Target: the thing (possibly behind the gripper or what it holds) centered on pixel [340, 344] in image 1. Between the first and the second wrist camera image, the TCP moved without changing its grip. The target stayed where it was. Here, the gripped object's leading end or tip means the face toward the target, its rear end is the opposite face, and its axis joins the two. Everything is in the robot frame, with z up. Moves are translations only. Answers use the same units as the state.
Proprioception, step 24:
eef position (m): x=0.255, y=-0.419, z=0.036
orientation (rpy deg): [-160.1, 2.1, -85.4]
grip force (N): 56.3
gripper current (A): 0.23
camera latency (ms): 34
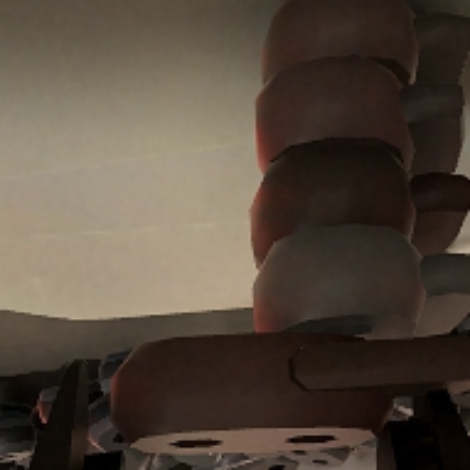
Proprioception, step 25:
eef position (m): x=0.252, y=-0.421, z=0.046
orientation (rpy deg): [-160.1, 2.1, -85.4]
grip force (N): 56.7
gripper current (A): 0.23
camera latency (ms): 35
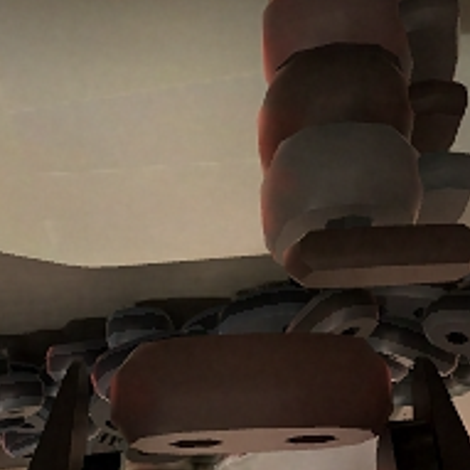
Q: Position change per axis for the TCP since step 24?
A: x=-0.003, y=-0.002, z=0.010

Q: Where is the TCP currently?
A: x=0.252, y=-0.421, z=0.046
